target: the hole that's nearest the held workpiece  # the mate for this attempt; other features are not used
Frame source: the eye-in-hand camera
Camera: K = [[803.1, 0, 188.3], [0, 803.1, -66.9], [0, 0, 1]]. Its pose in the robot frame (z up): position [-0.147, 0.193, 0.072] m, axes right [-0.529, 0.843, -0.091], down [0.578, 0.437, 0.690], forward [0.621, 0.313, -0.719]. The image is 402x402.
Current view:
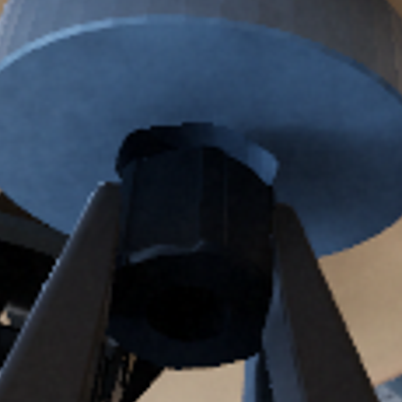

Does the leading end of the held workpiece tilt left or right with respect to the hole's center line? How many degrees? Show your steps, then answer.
Leading end at (193, 203)
10 mm back along its center line: (190, 269)
If it were straight, that would be at (185, 282)
The difference has a component of 3.0 px right
At about 8.55 px/mm, that's 3.0 / 8.55 = 0.4 mm
Its rear end leans asin(0.4 / 10) = 2° that way, so its leading end points left
Answer: 2° left

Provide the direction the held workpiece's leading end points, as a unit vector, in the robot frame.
[0.25, 0.10, -0.96]

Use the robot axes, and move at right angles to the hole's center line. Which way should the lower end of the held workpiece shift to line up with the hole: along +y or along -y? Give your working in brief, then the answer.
Move right ≈ -0.2 mm, along [-0.50, 0.87, 0.00]
Move to the far side ≈ 4.6 mm, along [0.87, 0.50, 0.00]
y: -0.2 × 0.87 + 4.6 × 0.5 = 2.1 mm
Answer: +y

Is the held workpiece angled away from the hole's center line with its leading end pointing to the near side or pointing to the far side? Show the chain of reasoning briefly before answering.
If it were straight, the held workpiece would be seen about 62° from end-on
It's seen about 47° from end-on
Its rear end leans 62 - 47 = 15° to the near side, so its leading end points to the far side
Answer: Far side

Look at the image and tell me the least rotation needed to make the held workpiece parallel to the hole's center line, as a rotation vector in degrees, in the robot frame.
[-6, 15, 0]

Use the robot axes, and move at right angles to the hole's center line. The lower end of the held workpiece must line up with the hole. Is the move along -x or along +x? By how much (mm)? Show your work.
Move right ≈ -0.2 mm, along [-0.50, 0.87, 0.00]
Move to the far side ≈ 4.6 mm, along [0.87, 0.50, 0.00]
x: -0.2 × -0.5 + 4.6 × 0.87 = 4.1 mm
Answer: 4.1 mm +x

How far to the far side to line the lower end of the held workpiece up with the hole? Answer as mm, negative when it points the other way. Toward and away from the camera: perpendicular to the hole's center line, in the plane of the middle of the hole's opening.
4.6

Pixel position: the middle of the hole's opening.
(195, 168)

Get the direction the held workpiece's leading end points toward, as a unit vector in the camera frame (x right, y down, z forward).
[0.04, -0.48, 0.88]

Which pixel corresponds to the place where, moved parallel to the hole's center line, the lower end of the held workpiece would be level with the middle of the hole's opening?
(198, 150)
